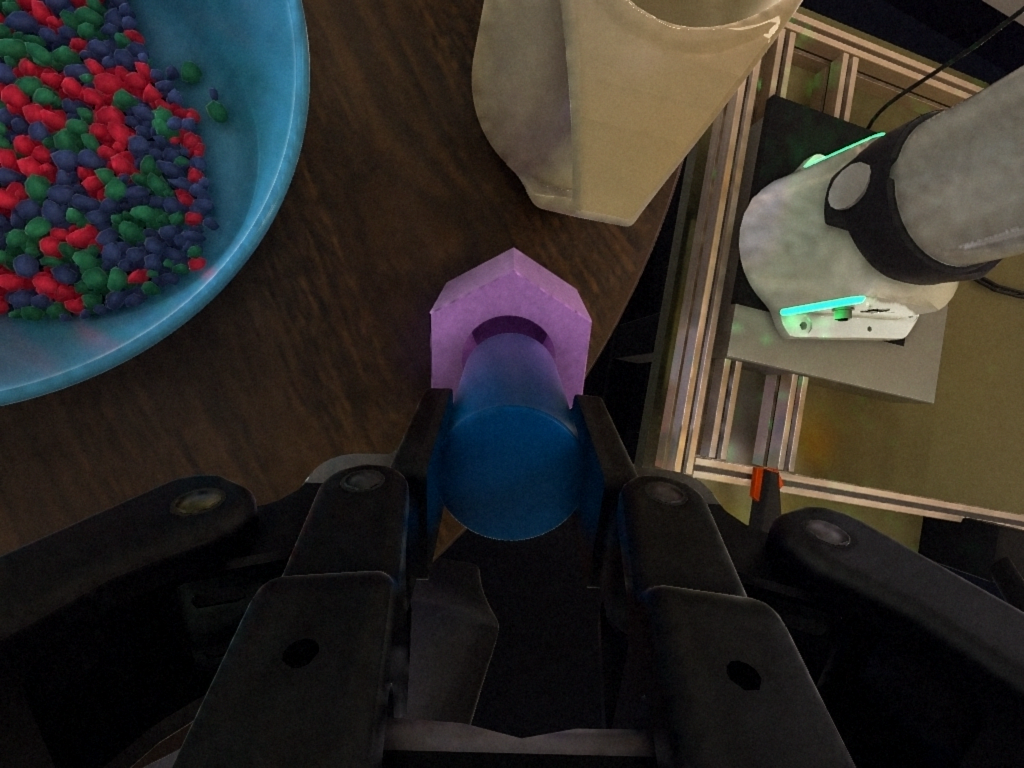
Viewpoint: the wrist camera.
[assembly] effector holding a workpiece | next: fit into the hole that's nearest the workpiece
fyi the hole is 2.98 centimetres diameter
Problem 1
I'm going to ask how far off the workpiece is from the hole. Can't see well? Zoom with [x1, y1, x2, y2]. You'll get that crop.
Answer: [360, 250, 660, 550]
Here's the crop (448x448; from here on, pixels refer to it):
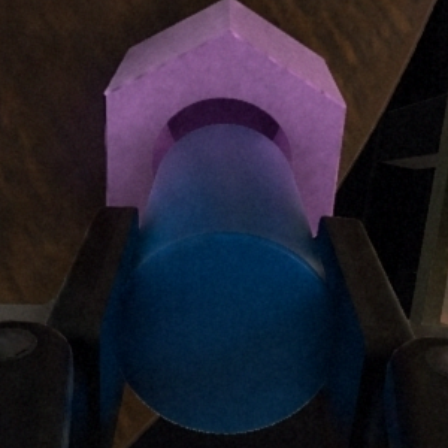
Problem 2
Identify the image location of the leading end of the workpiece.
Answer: [224, 191]
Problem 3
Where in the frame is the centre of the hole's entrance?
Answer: [222, 165]
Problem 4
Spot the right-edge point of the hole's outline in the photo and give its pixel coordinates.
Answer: [292, 167]
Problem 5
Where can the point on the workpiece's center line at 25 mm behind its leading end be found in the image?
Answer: [224, 237]
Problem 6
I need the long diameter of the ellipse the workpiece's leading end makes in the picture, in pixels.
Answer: 140
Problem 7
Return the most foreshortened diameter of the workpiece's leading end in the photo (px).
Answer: 132
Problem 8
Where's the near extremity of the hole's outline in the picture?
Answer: [223, 97]
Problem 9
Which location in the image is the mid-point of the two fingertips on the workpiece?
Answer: [225, 268]
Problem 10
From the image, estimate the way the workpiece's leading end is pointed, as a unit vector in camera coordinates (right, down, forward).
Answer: [-0.01, -0.33, 0.94]
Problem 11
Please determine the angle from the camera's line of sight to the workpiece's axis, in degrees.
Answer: 18.5
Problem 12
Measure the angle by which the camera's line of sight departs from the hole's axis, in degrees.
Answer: 22.6
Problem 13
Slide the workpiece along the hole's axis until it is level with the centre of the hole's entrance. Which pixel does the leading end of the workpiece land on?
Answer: [224, 182]
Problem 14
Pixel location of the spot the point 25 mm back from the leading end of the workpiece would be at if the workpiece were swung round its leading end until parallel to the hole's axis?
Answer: [223, 251]
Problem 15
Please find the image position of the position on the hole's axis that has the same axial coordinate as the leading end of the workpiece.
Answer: [221, 174]
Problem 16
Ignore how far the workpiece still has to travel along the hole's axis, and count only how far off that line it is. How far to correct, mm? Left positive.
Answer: 1 mm
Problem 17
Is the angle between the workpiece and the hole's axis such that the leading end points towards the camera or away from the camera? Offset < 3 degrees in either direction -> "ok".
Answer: away
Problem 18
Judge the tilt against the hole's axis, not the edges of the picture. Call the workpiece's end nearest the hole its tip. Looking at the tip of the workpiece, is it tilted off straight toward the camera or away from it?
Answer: Away
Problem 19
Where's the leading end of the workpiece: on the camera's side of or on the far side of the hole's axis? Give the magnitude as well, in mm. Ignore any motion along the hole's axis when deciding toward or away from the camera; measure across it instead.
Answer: 4 mm to the far side
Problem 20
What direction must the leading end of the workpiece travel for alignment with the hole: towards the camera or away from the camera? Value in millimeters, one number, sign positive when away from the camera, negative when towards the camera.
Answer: -4
